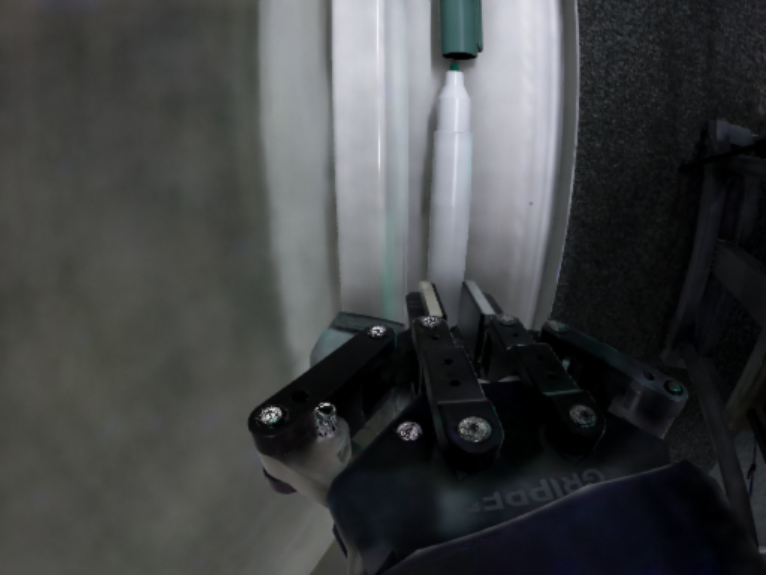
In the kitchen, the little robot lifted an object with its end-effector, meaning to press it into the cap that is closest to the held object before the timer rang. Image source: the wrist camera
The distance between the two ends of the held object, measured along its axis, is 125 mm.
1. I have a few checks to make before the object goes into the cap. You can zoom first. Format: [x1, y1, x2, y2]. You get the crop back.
[340, 20, 490, 170]
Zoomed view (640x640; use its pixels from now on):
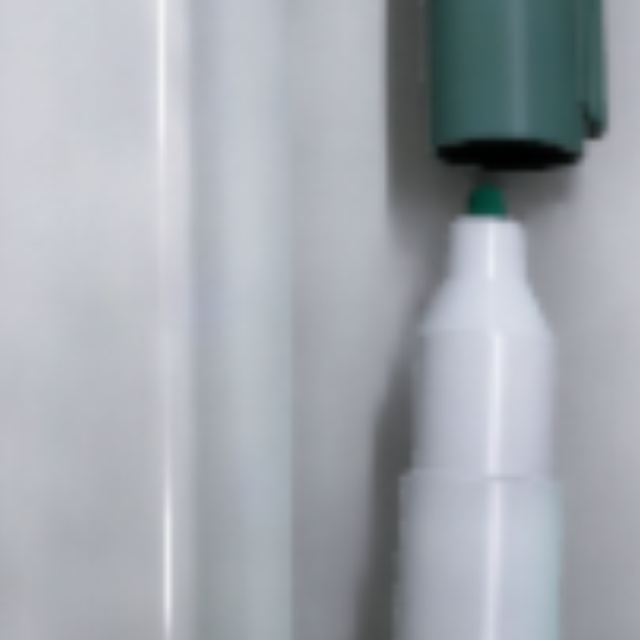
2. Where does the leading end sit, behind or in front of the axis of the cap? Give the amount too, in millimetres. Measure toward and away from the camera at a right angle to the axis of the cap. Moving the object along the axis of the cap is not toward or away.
Can't tell exactly from this view: somewhere between 9 mm in front and 4 mm behind. A closer look or another angle would help.
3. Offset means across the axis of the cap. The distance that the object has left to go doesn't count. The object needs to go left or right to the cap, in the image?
Right
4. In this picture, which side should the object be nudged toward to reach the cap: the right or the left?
It should be nudged toward the right.
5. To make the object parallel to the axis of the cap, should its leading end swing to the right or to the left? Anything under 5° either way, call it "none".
none
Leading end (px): x=486, y=186
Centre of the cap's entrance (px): x=505, y=154
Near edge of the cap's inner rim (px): x=505, y=138
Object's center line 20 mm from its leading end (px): x=484, y=379
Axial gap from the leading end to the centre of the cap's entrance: 4 mm
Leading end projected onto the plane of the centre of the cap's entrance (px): x=486, y=152
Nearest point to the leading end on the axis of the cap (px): x=505, y=188
